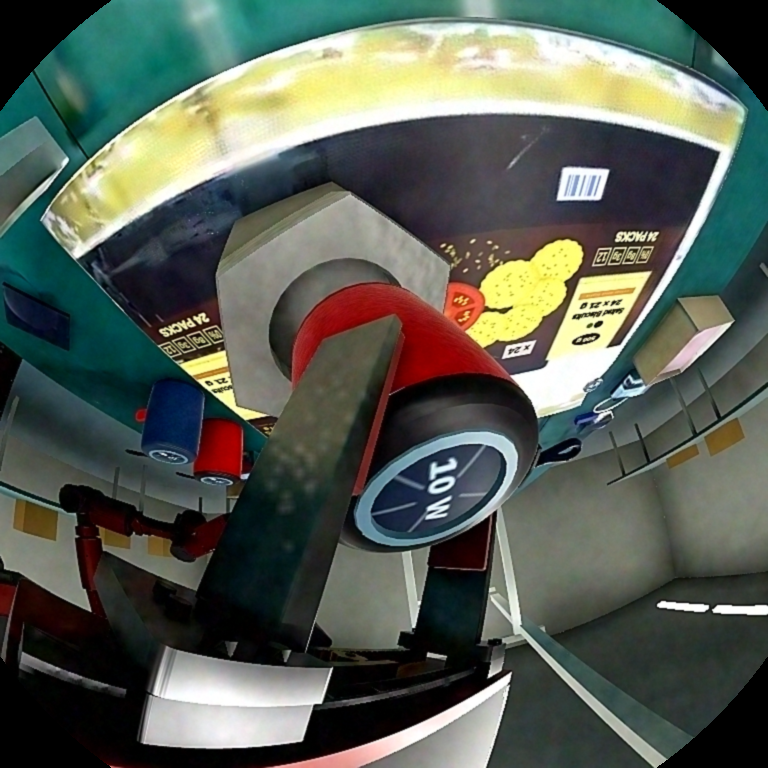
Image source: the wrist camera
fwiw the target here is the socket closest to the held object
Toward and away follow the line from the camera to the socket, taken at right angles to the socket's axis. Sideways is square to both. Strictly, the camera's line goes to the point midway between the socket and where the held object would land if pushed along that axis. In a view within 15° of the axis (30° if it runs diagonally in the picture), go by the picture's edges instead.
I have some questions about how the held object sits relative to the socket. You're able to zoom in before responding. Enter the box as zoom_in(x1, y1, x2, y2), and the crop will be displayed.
zoom_in(200, 190, 560, 550)
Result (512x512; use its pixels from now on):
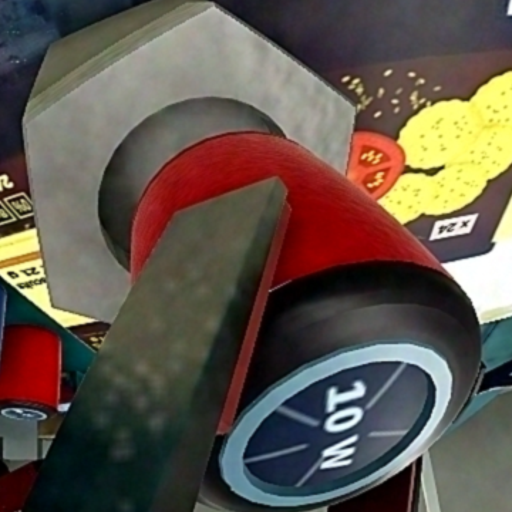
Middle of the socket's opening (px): (205, 201)
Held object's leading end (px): (239, 233)
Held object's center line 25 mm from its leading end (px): (258, 271)
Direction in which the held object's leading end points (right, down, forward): [-0.27, -0.53, 0.80]
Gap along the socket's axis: 18.0 mm
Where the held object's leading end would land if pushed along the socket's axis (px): (221, 212)
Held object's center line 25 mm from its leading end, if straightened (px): (269, 270)

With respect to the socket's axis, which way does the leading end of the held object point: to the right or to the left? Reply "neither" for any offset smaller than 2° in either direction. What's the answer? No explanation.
Right

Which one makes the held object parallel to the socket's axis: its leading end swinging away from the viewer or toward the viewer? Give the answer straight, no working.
Toward

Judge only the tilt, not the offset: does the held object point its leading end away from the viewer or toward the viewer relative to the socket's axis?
Away

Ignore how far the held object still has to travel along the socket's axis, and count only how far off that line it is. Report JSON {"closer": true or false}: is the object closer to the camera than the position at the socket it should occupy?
{"closer": false}

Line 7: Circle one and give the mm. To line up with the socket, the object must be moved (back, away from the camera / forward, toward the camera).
Forward, toward the camera, 8.2 mm
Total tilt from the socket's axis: 8°
